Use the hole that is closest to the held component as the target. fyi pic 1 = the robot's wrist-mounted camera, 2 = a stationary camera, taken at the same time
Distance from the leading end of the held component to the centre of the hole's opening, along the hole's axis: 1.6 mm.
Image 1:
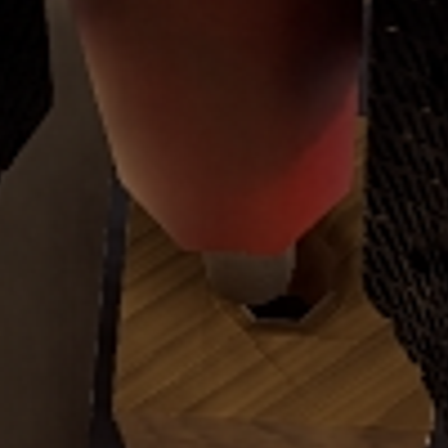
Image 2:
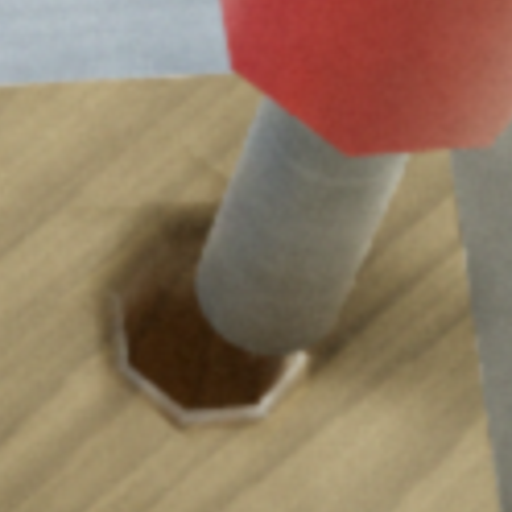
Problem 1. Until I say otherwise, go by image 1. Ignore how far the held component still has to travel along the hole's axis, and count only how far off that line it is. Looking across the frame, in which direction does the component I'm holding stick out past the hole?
To the left.

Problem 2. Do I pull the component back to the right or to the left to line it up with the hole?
right

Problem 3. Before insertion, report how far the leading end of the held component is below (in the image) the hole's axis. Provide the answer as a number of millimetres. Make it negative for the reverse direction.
0.4

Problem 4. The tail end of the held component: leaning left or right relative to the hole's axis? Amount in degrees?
1 degree left

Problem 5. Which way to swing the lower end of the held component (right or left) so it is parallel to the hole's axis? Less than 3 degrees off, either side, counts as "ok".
ok
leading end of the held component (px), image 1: [249, 263]
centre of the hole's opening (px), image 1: [280, 262]
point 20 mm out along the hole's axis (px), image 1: [281, 205]
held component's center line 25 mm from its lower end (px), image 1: [242, 193]
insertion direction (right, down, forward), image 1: [0.04, 0.43, 0.90]
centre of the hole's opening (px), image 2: [215, 314]
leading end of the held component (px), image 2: [268, 290]
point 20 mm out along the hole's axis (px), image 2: [265, 182]
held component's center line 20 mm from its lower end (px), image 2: [325, 152]
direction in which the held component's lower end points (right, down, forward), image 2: [-0.23, 0.34, 0.91]
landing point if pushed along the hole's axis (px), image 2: [264, 300]
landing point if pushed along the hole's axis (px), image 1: [249, 267]
